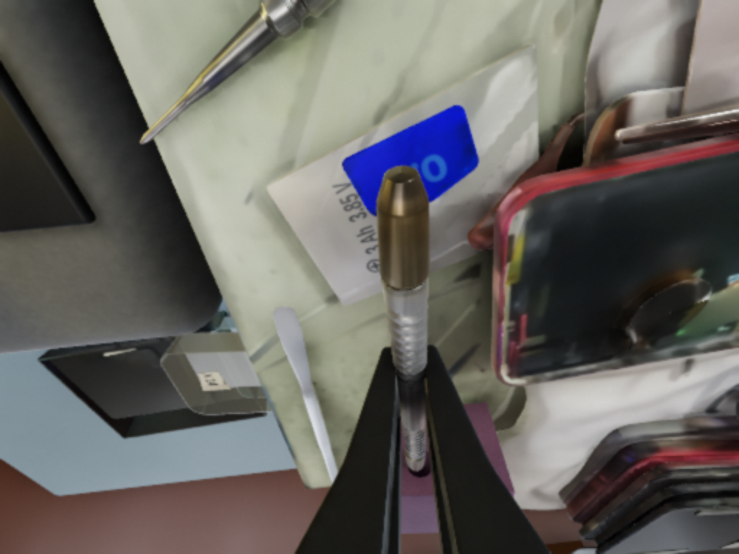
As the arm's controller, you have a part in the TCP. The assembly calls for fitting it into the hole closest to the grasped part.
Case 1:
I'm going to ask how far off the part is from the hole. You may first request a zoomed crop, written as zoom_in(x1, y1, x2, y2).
zoom_in(350, 370, 500, 520)
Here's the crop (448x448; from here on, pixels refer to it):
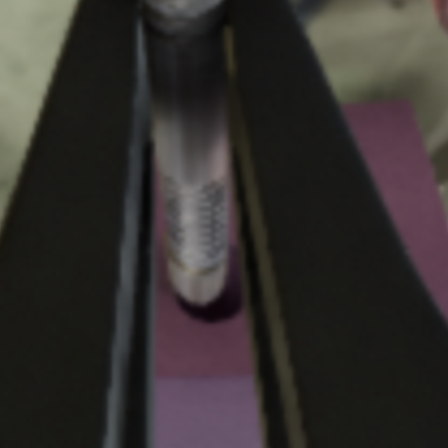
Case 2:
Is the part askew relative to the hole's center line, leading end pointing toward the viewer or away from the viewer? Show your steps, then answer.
If it were straight, the part would be seen about 24° from end-on
It's seen about 13° from end-on
Its back end leans 24 - 13 = 11° toward the viewer, so its leading end points away from the viewer
Final answer: away
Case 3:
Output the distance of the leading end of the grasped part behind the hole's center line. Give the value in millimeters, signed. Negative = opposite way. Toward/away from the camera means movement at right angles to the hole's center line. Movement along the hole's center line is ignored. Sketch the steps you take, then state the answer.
Leading end at (198, 281), hole at (210, 278)
Gap along the axis ≈ 2.9 mm
Pushed straight in, it lands at (199, 291)
Its miss has a component of 12.2 px toward the viewer
Scale that way ≈ 7.22 px/mm
Offset = 12.2 / 7.22 = 1.7 mm
Final answer: -1.7
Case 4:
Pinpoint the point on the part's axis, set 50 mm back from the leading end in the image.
(192, 160)
